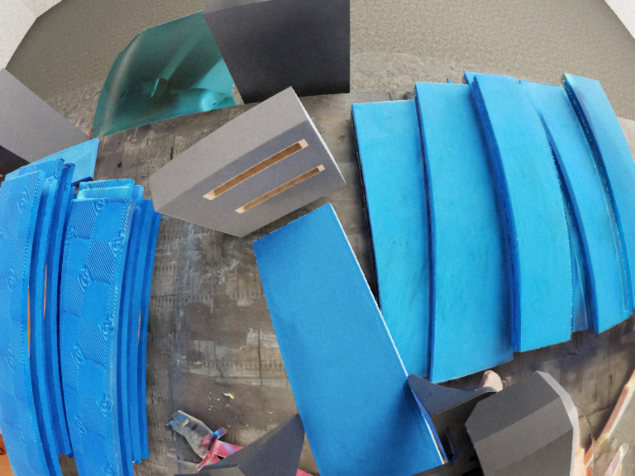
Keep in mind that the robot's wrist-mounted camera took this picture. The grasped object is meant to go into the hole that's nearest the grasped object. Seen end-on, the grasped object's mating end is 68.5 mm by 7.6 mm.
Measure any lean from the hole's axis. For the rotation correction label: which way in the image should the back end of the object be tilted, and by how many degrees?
Right, 3°

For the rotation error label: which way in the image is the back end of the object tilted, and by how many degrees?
Left, 3°

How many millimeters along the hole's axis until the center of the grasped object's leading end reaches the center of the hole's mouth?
29.2 mm

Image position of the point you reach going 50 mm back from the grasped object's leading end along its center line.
(311, 283)

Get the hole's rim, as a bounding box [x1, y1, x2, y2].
[239, 167, 320, 210]

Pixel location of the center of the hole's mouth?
(278, 189)

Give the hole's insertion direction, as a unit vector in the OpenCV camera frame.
[-0.38, -0.90, 0.24]

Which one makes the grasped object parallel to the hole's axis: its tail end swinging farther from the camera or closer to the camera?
farther

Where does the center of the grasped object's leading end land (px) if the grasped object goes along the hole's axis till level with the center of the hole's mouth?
(278, 191)

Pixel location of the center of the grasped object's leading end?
(291, 223)

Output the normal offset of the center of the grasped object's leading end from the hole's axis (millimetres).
2.0 mm
